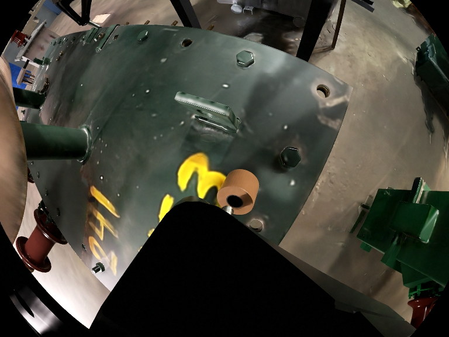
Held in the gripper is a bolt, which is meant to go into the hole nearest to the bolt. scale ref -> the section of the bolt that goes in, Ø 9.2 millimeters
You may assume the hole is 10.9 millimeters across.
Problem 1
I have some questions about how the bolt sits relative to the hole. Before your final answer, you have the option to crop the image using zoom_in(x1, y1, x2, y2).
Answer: zoom_in(190, 150, 290, 250)
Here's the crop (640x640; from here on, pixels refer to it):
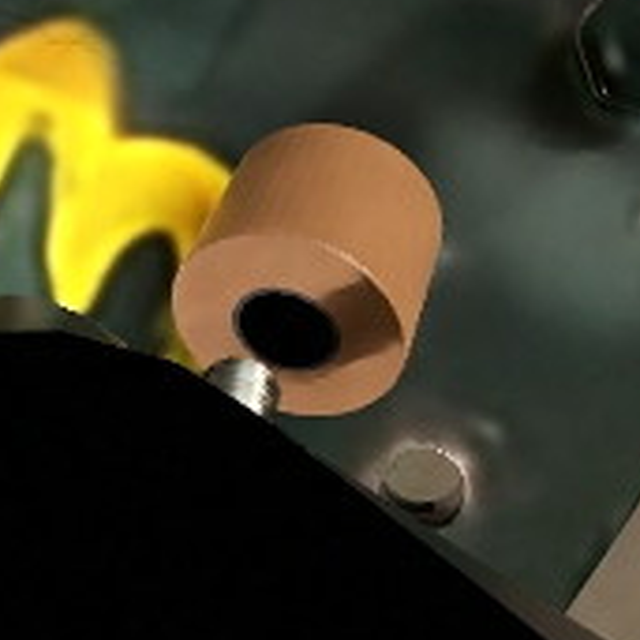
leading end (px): (238, 390)
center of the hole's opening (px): (285, 331)
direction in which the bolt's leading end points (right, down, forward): [0.11, -0.27, 0.96]
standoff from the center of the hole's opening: 4.1 mm
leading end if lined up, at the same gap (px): (274, 356)

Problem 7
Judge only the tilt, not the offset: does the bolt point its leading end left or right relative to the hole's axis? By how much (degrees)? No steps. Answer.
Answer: left, 7°

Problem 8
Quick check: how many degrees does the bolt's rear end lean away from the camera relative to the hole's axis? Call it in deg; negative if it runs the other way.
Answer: -20

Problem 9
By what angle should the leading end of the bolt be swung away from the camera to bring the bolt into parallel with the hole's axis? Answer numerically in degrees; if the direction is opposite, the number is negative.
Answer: -20

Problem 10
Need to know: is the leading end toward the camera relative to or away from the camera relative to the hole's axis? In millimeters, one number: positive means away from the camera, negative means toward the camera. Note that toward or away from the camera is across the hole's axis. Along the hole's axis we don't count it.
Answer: 7.6

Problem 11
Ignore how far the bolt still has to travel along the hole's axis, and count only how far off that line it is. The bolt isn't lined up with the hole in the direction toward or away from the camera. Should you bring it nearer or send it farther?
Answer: Nearer
